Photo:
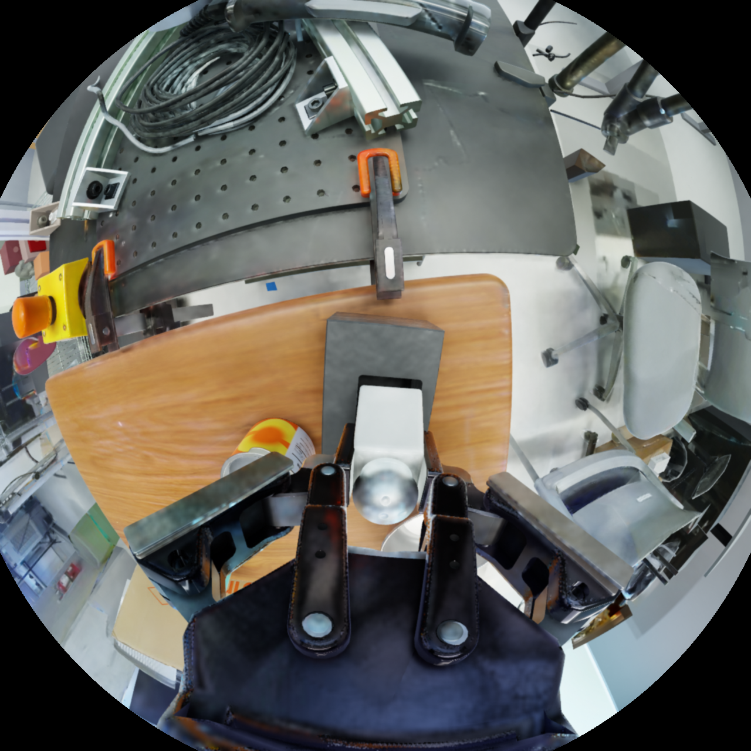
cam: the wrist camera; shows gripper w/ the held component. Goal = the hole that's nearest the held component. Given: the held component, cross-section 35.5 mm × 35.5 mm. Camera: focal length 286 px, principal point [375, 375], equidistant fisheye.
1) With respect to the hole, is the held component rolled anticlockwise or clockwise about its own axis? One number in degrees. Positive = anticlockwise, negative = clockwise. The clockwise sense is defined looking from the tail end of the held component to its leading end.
3
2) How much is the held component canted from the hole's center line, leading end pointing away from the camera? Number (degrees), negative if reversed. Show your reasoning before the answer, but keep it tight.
Leading end at [389, 413]
50 mm back along its center line: [386, 467]
If it were straight, that would be at [396, 461]
The difference has a component of 4.5 px further from the camera
At about 1.82 px/mm, that's 4.5 / 1.82 = 2.5 mm
Its tail end leans asin(2.5 / 50) = 3° that way, so its leading end points nearer to the camera
So: -3
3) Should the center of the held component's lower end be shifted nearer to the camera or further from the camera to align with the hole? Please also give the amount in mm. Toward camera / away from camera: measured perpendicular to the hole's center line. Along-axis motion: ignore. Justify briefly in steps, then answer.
Leading end at [389, 413], hole at [387, 407]
Gap along the axis ≈ 3.8 mm
Pushed straight in, it lands at [388, 411]
Its miss has a component of 4.0 px further from the camera
Scale that way ≈ 1.5 px/mm
Offset = 4.0 / 1.5 = 2.7 mm
So: Nearer, 2.7 mm
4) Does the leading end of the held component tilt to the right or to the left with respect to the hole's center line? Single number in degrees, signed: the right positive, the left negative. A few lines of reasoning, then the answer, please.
Leading end at [389, 413]
50 mm back along its center line: [386, 467]
If it were straight, that would be at [396, 461]
The difference has a component of 11.0 px to the left
At about 2.27 px/mm, that's 11.0 / 2.27 = 4.8 mm
Its tail end leans asin(4.8 / 50) = 6° that way, so its leading end points to the right
So: 6
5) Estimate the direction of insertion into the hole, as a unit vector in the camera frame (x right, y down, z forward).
[-0.03, -0.30, 0.95]
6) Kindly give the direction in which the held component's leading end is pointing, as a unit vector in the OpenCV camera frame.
[0.06, -0.36, 0.93]
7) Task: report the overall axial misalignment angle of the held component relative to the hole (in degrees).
6 degrees
